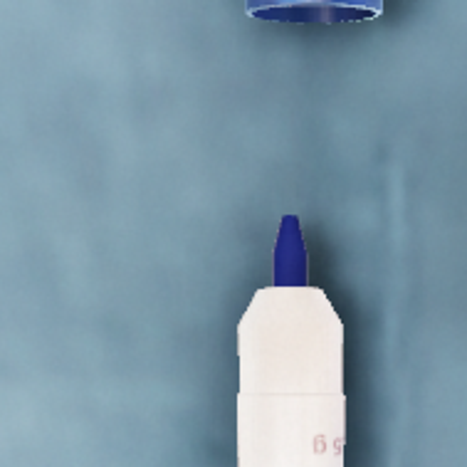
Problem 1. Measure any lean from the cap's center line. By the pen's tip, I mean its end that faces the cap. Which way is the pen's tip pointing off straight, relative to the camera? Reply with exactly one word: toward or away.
away
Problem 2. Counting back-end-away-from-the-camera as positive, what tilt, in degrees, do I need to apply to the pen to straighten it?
10 degrees
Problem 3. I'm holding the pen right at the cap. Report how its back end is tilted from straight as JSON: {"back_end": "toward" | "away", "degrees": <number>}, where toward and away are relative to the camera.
{"back_end": "toward", "degrees": 10}
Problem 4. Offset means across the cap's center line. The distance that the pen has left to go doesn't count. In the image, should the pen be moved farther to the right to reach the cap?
Yes
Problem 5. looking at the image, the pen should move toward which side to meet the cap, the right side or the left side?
the right side
